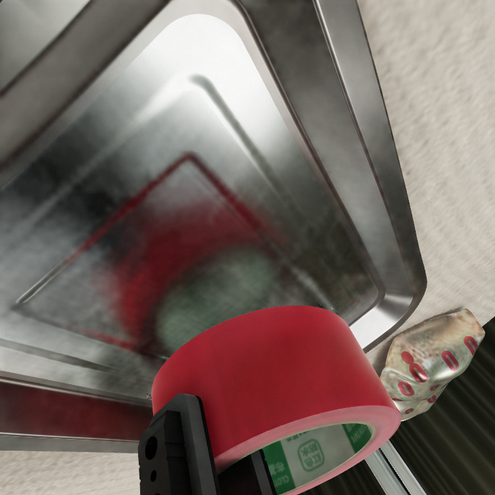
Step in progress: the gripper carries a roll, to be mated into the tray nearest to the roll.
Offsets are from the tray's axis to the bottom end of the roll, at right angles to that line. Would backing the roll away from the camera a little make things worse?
Yes
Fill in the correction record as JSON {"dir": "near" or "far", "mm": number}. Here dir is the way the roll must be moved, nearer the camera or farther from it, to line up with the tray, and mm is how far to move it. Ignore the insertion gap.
{"dir": "near", "mm": 28.2}
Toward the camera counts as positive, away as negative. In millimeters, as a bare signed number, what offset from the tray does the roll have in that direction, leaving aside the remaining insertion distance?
-28.2
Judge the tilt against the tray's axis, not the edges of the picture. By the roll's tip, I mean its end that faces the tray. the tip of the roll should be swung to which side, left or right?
left
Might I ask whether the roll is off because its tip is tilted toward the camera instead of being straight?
No
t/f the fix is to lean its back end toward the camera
false
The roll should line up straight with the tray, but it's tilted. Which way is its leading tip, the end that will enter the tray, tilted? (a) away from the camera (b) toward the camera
a
